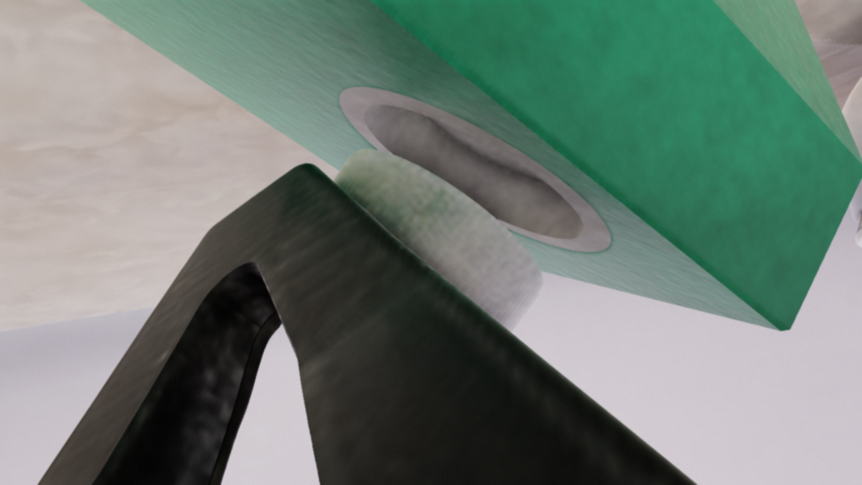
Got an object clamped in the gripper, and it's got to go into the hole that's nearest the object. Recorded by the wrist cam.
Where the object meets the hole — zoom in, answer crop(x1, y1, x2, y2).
crop(170, 0, 630, 460)
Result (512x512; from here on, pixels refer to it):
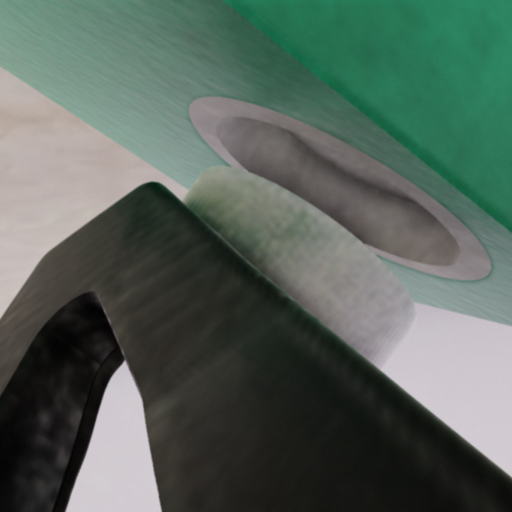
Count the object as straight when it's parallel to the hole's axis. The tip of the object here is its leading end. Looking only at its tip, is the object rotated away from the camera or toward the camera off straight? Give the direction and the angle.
Away from the camera, 6°
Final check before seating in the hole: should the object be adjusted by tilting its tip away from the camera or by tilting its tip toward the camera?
It should be adjusted by tilting its tip 6° toward the camera.
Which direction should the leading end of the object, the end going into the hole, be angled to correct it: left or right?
left
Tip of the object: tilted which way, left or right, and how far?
6° to the right
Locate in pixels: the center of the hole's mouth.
(335, 196)
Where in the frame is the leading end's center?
(307, 250)
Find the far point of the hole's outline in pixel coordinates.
(321, 221)
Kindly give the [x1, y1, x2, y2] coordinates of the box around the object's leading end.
[203, 164, 418, 326]
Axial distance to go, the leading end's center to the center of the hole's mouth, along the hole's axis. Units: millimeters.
6 mm
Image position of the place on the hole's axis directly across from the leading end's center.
(305, 250)
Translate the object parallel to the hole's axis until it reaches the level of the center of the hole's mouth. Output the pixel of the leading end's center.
(337, 196)
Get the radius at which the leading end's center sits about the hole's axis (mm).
1
